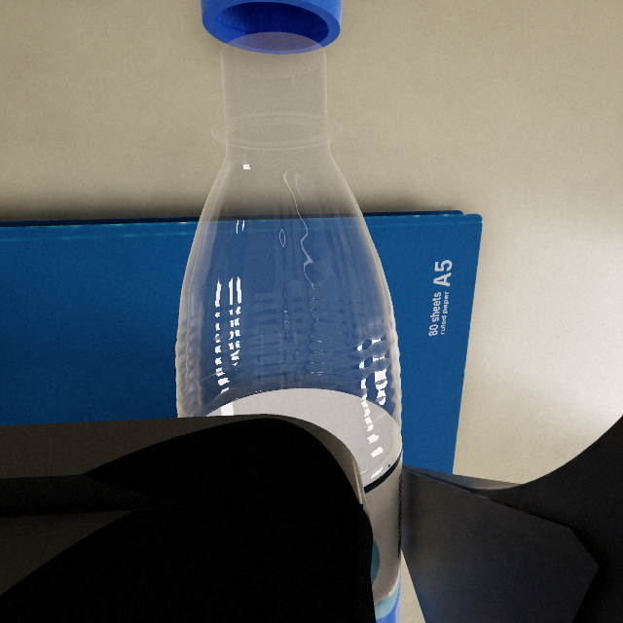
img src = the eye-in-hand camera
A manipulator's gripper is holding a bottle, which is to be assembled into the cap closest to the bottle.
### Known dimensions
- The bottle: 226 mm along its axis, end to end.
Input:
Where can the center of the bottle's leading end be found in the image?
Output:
[273, 58]
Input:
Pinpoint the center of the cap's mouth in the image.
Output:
[272, 29]
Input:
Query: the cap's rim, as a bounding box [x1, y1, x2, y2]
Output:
[214, 1, 328, 50]
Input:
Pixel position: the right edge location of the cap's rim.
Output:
[328, 33]
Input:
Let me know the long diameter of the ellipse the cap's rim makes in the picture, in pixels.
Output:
115 px
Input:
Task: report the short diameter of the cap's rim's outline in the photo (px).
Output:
48 px
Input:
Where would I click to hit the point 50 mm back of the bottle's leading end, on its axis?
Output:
[284, 266]
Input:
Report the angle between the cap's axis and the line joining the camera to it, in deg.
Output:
70 deg
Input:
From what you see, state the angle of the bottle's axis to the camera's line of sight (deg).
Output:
68 deg
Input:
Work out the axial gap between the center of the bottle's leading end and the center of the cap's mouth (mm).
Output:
5 mm
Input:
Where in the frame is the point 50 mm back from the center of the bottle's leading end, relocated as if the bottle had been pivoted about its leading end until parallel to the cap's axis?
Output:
[274, 264]
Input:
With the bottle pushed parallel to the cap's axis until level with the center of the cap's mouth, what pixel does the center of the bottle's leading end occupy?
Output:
[273, 33]
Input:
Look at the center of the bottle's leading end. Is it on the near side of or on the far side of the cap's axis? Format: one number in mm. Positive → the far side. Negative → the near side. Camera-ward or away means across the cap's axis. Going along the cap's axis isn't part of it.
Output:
2
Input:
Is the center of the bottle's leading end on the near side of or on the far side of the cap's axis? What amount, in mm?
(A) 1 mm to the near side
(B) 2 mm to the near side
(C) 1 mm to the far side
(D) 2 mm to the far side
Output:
D
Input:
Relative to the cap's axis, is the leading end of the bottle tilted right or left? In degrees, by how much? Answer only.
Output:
Left, 3 deg
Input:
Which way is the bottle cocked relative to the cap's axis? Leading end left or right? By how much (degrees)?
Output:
Left, 3 deg
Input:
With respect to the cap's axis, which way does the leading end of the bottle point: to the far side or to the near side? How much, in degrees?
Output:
Far side, 5 deg
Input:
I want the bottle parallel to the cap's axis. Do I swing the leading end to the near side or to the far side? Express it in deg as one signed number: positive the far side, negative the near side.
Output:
-5
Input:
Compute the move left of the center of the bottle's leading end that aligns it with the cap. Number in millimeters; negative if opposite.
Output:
0
